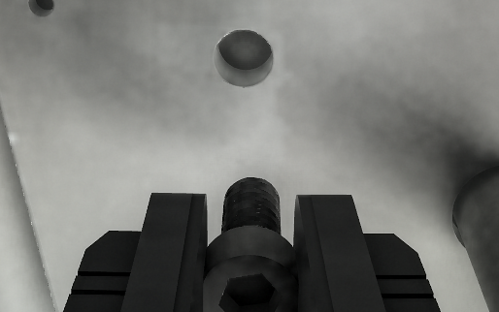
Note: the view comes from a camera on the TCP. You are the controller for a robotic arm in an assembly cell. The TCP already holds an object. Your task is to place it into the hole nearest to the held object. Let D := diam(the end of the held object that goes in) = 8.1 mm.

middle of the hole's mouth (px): (243, 58)
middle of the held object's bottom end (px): (251, 201)
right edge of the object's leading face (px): (279, 204)
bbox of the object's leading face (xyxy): [223, 176, 279, 226]
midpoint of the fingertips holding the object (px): (250, 288)
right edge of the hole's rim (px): (272, 61)
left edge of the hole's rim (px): (214, 55)
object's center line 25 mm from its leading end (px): (250, 287)
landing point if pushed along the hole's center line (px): (254, 165)
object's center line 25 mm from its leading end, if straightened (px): (245, 284)
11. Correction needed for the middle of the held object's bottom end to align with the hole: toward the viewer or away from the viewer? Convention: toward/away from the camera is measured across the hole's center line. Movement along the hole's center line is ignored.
toward
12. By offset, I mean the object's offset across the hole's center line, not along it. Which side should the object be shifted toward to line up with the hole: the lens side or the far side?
the lens side
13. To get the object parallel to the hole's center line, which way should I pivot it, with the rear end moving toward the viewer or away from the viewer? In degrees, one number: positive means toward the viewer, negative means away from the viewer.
1
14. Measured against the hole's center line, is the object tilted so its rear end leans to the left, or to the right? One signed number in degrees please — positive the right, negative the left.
2
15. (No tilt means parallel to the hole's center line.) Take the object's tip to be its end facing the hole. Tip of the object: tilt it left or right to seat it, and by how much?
Right by 2°
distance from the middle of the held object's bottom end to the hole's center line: 17.8 mm
